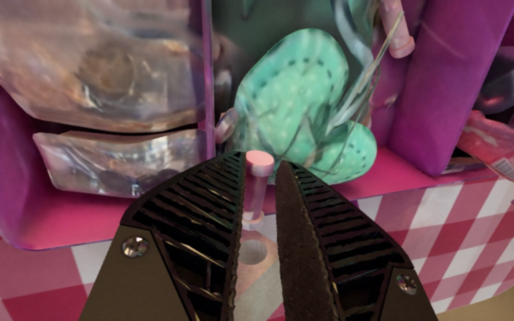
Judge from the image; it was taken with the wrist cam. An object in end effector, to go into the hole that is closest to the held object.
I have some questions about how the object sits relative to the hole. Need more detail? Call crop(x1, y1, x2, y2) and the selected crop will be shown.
crop(160, 130, 350, 320)
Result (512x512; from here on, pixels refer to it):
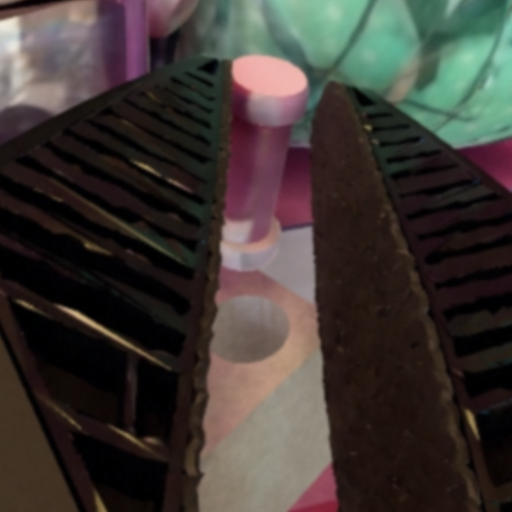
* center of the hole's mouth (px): [245, 327]
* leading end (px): [239, 246]
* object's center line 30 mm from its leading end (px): [273, 96]
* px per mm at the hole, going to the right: 5.7
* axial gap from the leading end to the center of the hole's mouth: 16.1 mm
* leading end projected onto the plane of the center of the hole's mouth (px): [244, 315]
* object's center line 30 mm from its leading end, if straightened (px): [229, 92]
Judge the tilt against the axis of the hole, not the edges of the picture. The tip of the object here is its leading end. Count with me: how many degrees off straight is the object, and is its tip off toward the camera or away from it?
2 degrees, away from the camera.
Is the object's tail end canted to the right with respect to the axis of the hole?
yes
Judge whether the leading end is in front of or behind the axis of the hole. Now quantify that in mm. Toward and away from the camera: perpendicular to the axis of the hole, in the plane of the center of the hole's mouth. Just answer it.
behind, 2.8 mm
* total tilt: 12°
